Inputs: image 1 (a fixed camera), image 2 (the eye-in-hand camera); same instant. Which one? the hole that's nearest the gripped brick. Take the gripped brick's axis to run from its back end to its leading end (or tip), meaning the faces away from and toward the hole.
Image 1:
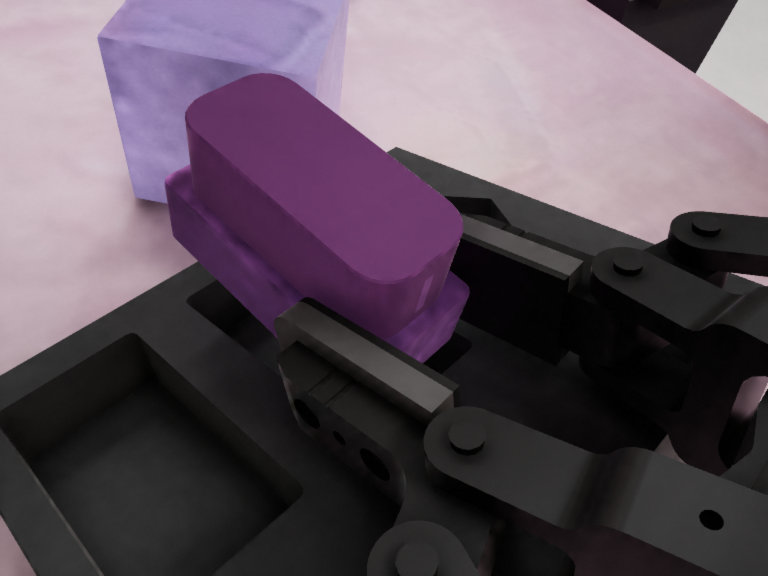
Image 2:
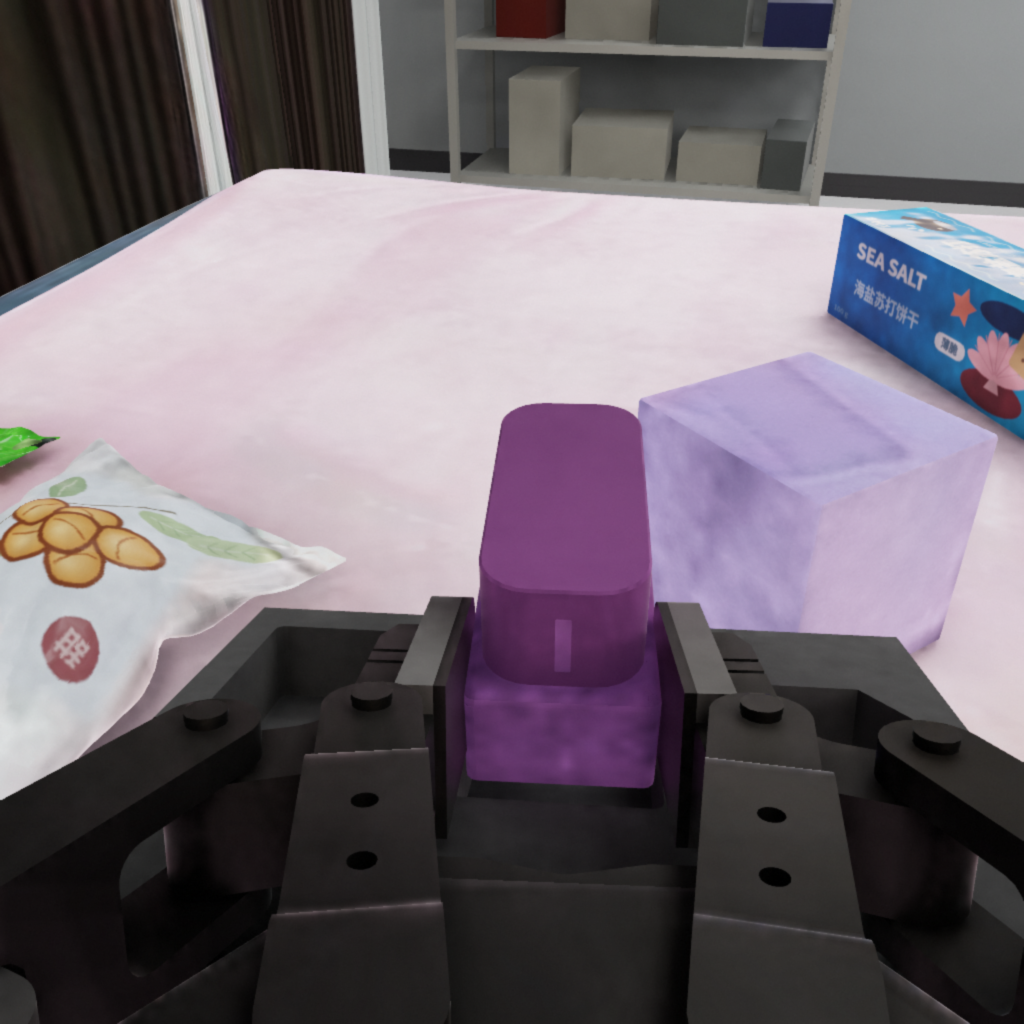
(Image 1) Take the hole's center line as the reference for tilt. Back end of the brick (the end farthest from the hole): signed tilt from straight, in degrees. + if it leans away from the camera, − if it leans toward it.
-17°
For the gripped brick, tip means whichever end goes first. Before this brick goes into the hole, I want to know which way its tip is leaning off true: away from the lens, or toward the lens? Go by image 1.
Away from the lens
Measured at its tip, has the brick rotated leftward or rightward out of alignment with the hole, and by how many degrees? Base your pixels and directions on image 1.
Leftward, 11°
